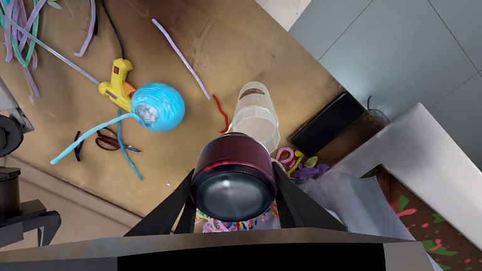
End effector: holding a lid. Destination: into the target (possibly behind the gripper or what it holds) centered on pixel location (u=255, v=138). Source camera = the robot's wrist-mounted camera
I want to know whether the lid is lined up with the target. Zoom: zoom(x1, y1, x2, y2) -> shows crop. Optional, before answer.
zoom(130, 70, 300, 240)
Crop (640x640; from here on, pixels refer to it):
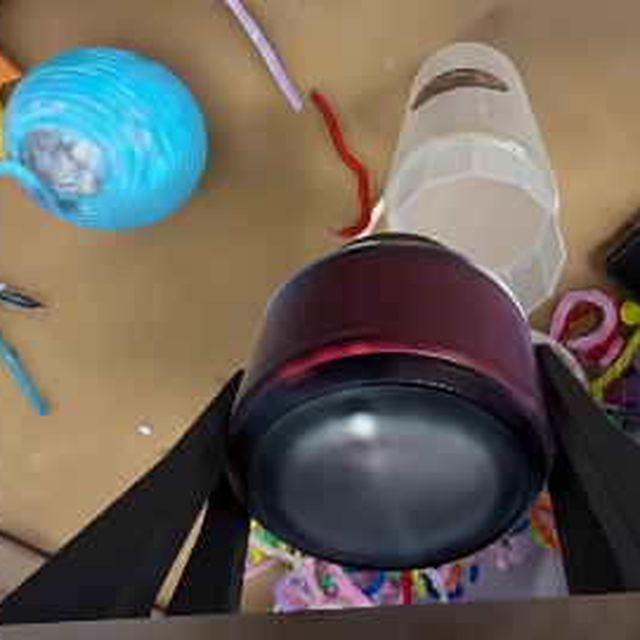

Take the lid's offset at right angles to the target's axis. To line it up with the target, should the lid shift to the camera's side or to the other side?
the other side

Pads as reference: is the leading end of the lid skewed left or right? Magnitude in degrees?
1° right

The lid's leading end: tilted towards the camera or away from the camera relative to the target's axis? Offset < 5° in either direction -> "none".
none

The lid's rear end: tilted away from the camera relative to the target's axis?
Yes

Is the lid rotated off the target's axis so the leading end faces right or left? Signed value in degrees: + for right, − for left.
-4

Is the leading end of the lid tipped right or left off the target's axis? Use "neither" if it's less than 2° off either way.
Left

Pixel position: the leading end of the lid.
x=396, y=297

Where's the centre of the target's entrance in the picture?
x=473, y=257

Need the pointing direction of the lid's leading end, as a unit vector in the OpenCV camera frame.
[-0.01, -0.52, 0.86]

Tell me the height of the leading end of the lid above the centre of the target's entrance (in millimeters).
32

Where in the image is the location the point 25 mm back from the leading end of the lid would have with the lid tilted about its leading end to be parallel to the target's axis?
x=387, y=349

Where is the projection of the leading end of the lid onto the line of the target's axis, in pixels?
x=475, y=310

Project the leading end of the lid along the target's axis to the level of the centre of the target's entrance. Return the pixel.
x=404, y=245
